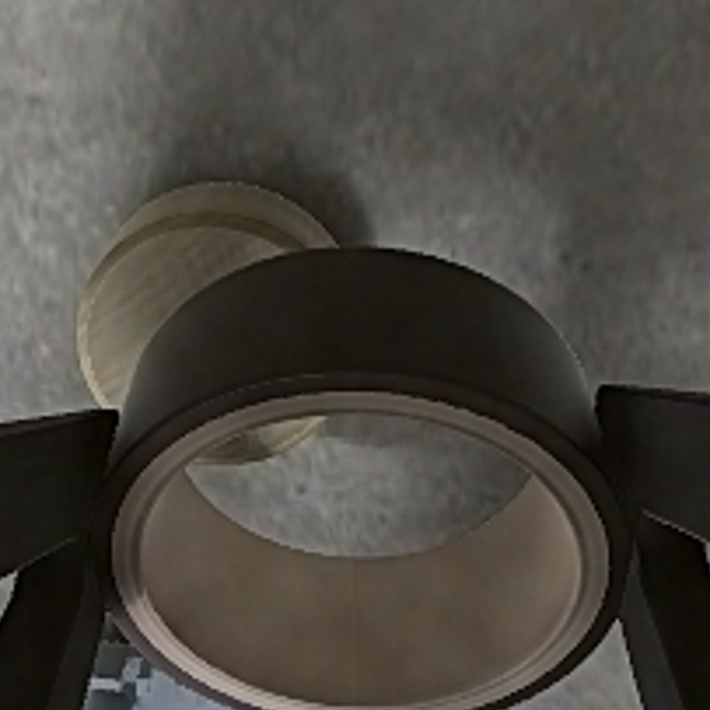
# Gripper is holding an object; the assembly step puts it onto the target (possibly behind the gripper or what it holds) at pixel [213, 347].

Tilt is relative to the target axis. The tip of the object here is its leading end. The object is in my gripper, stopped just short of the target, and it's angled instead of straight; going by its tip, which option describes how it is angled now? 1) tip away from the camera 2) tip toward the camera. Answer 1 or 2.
2
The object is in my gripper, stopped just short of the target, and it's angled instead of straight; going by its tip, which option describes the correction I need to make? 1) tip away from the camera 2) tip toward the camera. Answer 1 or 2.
1
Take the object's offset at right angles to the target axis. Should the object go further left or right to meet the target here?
left
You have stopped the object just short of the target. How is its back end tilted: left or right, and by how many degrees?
Right, 2°
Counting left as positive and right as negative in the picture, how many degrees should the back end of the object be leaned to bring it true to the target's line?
2°
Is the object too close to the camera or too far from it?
Too far
